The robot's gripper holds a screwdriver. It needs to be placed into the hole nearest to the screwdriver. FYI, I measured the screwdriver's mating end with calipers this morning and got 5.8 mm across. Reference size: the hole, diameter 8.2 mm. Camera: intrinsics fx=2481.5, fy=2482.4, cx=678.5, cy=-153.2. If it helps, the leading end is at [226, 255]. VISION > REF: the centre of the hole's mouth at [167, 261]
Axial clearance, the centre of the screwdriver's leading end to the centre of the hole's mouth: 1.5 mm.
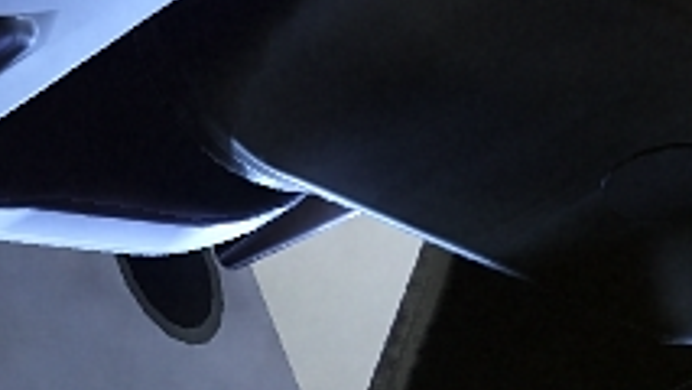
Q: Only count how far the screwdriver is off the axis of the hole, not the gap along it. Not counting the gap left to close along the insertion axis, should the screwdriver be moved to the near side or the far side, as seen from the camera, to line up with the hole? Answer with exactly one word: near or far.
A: near
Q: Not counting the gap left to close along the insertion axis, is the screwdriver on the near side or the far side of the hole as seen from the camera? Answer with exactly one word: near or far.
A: far
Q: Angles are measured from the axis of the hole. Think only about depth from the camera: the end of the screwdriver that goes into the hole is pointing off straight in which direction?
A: Away from the camera
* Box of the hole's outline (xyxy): [120, 195, 213, 328]
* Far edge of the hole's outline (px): [199, 244]
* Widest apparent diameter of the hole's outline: 146 px
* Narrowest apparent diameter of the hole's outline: 74 px
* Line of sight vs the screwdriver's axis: 56 degrees
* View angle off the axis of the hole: 61 degrees
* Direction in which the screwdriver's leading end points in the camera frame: [-0.76, 0.55, 0.35]
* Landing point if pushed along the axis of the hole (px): [205, 266]
